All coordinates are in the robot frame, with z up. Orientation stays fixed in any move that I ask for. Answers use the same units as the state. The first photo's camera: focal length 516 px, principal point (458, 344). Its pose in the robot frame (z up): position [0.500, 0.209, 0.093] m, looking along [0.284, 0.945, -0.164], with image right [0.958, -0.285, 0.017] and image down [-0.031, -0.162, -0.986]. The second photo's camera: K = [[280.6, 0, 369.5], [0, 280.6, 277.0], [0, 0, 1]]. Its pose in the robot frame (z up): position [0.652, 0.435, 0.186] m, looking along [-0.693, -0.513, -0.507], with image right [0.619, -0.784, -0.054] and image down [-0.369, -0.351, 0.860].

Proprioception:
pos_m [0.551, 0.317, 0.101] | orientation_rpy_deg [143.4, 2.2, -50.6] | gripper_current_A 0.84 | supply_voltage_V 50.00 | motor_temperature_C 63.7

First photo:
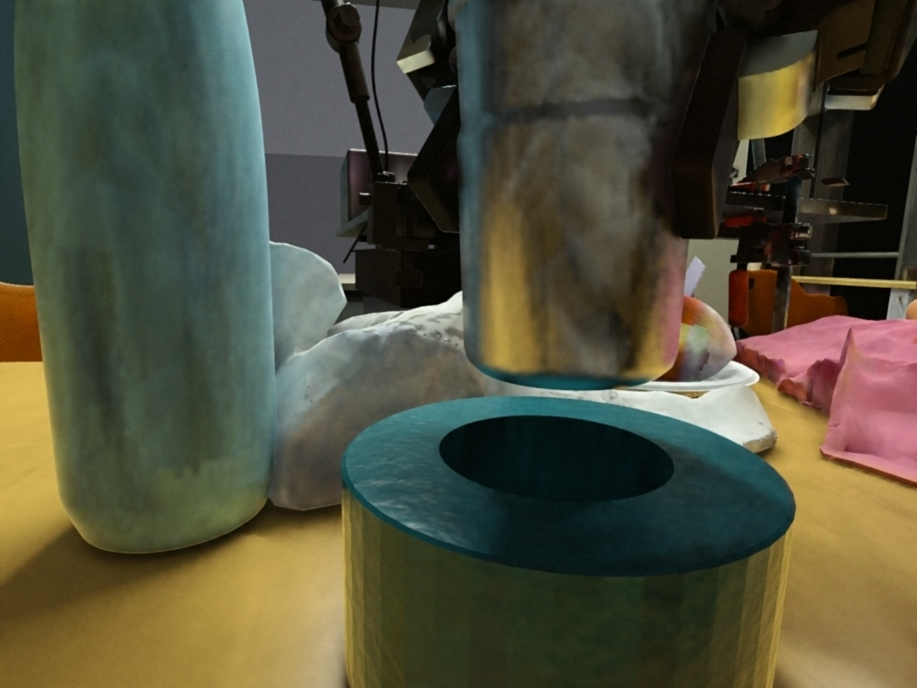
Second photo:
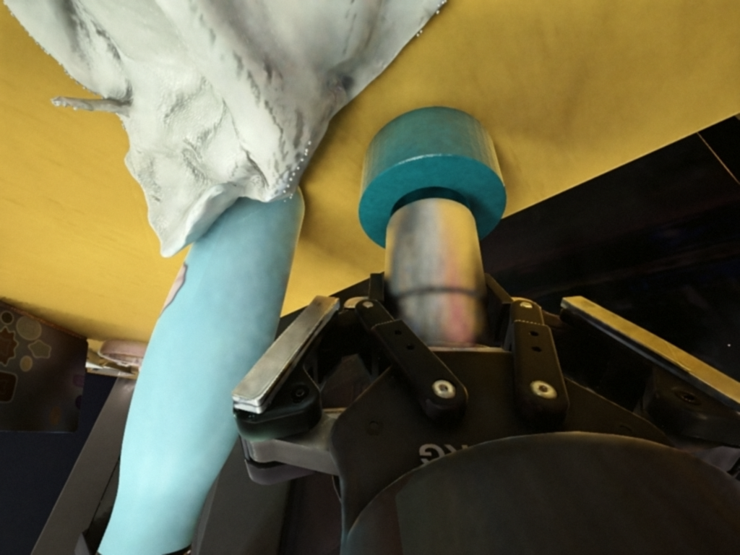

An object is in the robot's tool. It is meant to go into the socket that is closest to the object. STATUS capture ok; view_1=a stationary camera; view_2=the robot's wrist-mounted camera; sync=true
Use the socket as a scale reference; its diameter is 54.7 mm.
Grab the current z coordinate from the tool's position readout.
0.101 m
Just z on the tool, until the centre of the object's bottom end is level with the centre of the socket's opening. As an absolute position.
[0.551, 0.317, 0.083]
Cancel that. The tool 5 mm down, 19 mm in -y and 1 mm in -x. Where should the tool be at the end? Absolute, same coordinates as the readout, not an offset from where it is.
[0.550, 0.298, 0.096]
